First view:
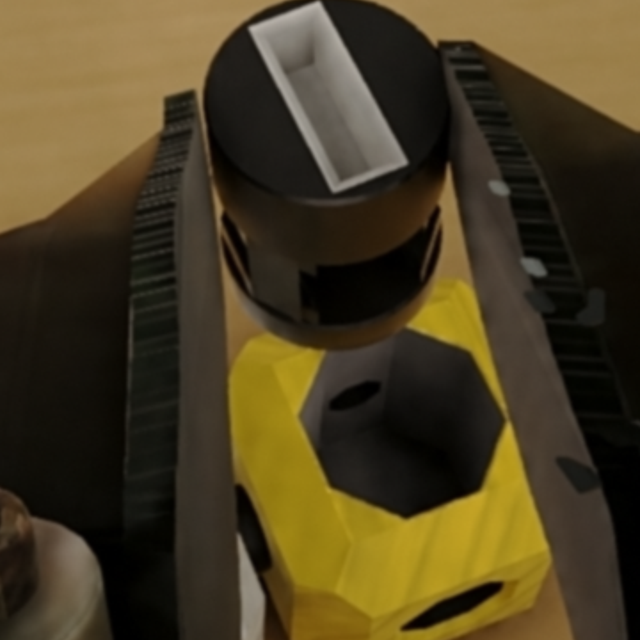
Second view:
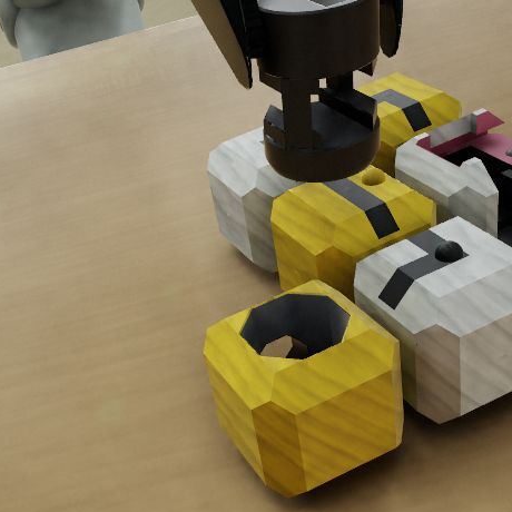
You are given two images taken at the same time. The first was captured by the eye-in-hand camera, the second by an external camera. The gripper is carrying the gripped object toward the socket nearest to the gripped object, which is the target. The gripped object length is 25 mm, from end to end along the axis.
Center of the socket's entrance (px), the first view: (401, 416)
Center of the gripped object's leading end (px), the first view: (331, 262)
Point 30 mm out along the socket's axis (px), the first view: (428, 269)
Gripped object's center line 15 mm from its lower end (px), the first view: (328, 168)
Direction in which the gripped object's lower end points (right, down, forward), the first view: [0.10, 0.57, 0.81]
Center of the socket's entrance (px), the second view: (294, 324)
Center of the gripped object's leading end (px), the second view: (322, 159)
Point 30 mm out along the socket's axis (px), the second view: (272, 171)
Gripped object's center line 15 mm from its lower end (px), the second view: (317, 64)
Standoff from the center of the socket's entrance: 30.4 mm
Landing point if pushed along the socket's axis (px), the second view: (339, 317)
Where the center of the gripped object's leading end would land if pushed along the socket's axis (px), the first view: (318, 411)

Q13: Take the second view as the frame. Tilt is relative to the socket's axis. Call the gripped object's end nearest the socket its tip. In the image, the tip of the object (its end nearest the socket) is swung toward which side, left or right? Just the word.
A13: left

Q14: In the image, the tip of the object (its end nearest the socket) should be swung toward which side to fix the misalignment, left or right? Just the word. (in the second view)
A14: right
